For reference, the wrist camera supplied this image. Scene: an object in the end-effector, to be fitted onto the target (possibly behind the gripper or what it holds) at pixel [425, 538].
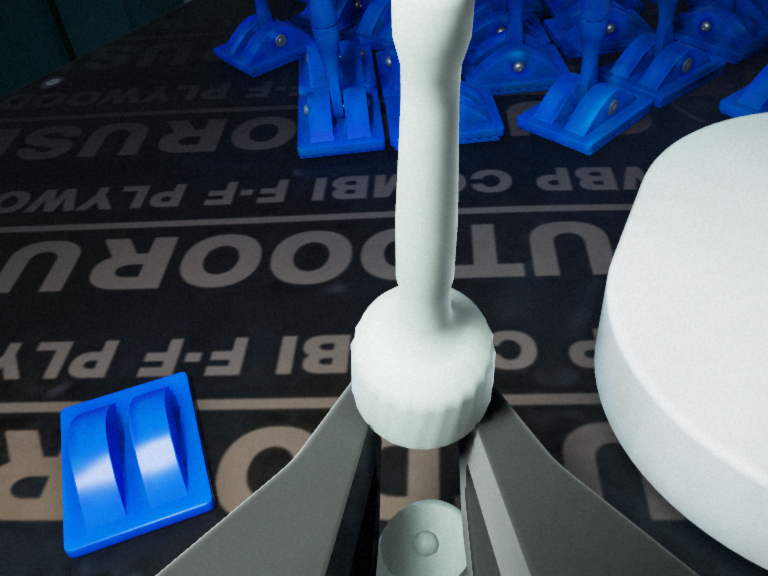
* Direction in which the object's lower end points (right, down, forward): [0.03, 0.53, 0.85]
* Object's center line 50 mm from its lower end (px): (430, 89)
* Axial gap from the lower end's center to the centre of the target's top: 26.3 mm

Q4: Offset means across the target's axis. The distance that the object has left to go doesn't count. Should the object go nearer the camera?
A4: Yes

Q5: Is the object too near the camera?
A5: No
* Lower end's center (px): (421, 383)

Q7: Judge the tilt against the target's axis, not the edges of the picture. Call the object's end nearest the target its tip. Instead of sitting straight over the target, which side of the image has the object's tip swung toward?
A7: Left

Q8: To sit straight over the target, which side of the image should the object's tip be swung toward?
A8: Right
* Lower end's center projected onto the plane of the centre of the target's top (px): (429, 493)

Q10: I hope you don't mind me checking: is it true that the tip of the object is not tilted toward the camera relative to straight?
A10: Yes

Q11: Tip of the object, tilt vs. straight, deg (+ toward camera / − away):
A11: -16°
